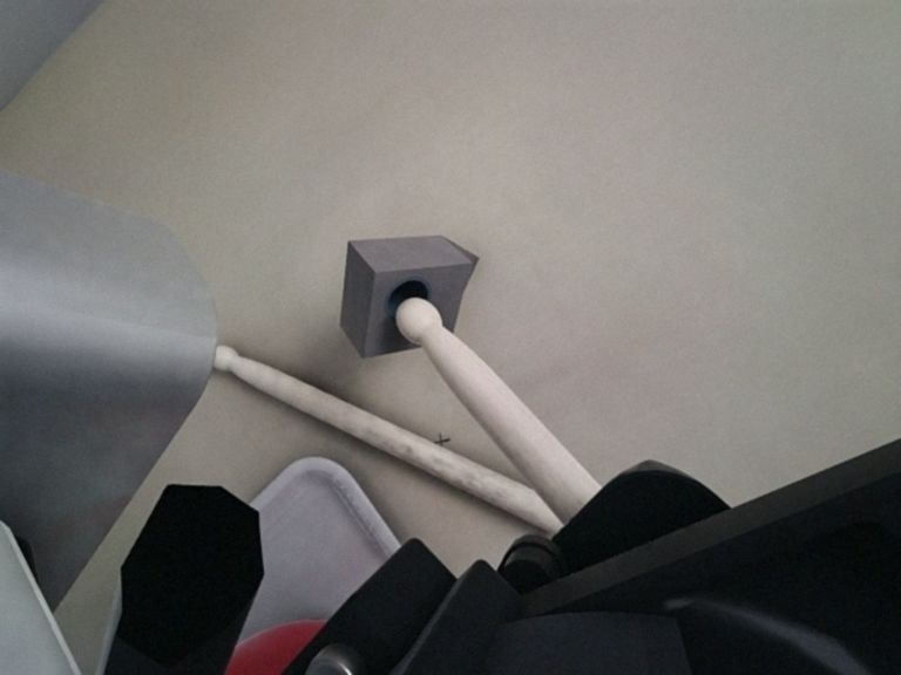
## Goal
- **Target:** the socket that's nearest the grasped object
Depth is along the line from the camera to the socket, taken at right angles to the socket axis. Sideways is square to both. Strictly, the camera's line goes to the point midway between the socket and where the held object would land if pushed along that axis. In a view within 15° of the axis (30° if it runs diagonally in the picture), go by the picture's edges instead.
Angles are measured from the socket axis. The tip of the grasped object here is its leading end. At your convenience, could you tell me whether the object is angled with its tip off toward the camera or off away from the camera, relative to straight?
Toward
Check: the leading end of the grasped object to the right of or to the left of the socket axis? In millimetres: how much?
2.2 mm left
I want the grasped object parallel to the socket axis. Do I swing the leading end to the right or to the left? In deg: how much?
0.4 degrees right
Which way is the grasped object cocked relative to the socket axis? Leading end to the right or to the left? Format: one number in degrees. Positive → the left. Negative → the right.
+0.4
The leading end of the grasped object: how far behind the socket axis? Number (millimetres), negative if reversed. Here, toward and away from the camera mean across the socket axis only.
-2.0
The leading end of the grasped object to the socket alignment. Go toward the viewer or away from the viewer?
away
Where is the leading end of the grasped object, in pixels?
(404, 305)
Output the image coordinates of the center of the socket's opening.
(408, 300)
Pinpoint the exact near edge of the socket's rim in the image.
(397, 287)
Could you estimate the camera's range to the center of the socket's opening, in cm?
19.7 cm
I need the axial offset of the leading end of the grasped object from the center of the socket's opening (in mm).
2.9
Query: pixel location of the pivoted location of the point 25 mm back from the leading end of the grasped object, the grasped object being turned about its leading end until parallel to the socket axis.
(438, 344)
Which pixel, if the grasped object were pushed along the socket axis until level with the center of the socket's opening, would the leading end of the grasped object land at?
(401, 301)
